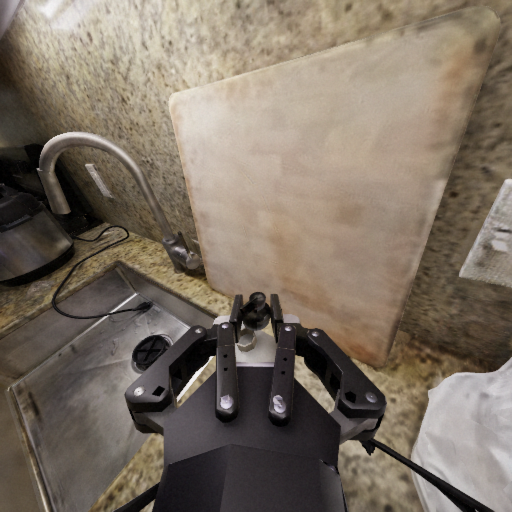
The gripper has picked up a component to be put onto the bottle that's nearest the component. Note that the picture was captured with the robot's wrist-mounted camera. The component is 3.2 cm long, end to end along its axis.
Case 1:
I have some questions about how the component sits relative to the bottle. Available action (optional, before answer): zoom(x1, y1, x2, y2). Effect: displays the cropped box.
zoom(190, 270, 290, 370)
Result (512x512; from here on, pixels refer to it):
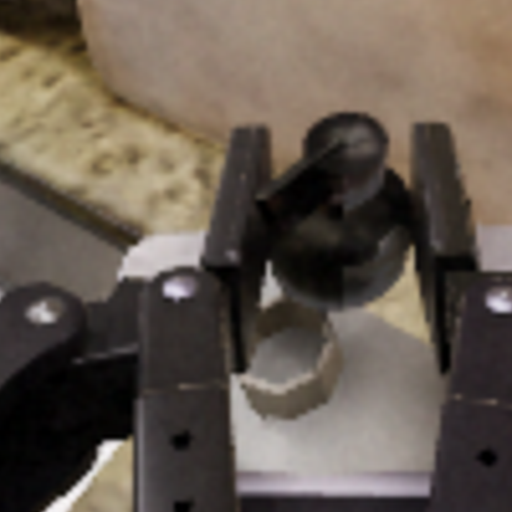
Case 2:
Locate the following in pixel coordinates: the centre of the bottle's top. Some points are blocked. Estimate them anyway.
[281, 340]
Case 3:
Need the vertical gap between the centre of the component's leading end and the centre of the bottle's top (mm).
6 mm
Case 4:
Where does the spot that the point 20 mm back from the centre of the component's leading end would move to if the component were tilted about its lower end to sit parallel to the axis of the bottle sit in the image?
[319, 182]
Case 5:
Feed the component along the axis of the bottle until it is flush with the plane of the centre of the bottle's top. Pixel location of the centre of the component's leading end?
[344, 273]
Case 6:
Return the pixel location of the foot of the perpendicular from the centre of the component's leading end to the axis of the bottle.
[275, 321]
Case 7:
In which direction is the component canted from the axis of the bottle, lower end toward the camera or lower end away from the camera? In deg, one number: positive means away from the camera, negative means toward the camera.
+4
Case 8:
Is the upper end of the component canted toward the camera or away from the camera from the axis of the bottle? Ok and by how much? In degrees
Toward, 4°
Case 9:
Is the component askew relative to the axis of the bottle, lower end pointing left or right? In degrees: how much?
Left, 11°
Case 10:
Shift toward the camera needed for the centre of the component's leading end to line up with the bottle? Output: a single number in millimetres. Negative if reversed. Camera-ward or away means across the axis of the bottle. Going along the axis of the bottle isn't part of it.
+9
